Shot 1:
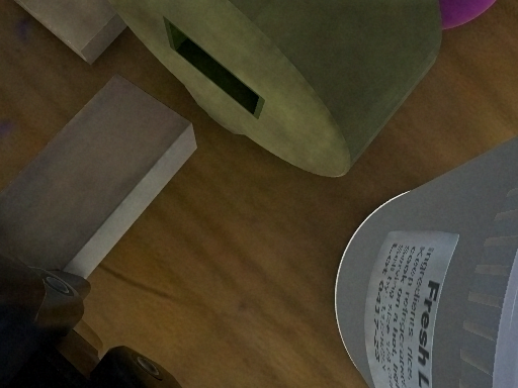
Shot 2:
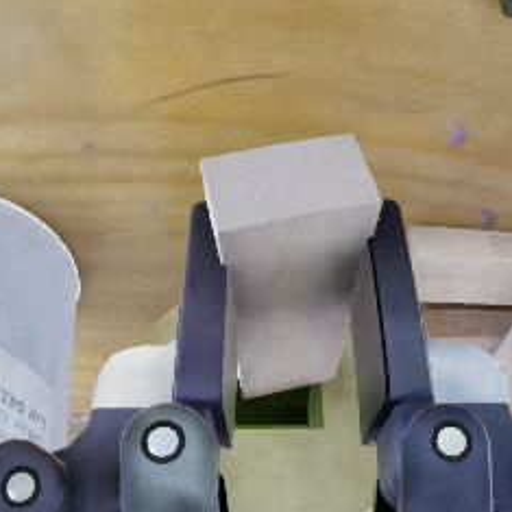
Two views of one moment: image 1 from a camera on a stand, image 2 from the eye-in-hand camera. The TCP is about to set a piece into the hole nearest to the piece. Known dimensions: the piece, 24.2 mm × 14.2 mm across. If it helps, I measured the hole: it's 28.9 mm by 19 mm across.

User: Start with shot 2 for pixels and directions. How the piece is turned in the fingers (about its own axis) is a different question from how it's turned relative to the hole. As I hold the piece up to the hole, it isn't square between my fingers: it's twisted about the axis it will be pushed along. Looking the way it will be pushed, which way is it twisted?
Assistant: Counterclockwise

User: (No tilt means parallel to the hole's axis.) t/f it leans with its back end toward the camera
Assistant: true

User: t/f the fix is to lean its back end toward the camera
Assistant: false

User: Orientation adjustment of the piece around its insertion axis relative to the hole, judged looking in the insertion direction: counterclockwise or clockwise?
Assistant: clockwise

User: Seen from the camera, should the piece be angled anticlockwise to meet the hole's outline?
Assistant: No

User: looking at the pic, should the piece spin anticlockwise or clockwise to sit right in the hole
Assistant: clockwise

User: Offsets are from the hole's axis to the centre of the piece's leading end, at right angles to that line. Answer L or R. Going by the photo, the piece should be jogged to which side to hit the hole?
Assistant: L
